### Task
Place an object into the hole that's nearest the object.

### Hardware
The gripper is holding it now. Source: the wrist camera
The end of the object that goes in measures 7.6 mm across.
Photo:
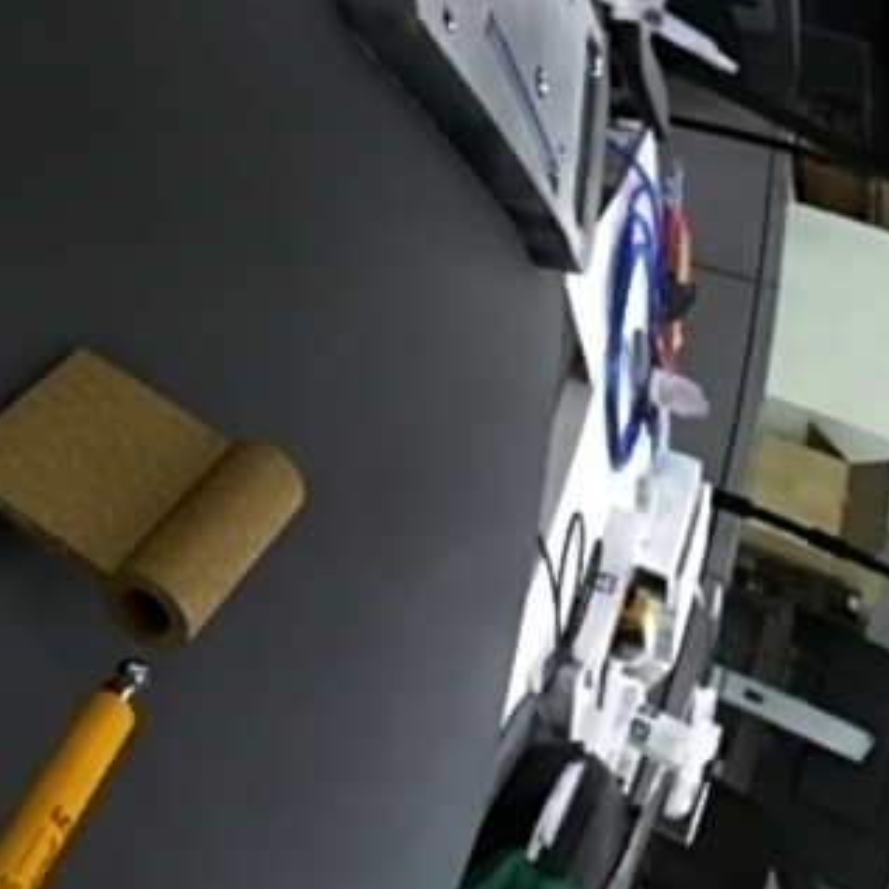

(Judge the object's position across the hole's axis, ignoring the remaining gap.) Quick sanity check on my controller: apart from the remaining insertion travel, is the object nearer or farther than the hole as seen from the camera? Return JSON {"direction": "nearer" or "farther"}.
{"direction": "farther"}
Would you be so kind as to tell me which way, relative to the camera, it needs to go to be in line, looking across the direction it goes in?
Toward the camera
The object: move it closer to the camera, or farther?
Closer
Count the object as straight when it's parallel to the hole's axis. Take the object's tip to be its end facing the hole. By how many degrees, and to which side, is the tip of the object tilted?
5° to the left
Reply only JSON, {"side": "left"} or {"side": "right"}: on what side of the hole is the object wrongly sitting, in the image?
{"side": "right"}
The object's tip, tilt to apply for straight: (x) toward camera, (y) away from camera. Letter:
x
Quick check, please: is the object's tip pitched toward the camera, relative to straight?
No
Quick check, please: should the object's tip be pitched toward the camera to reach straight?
Yes
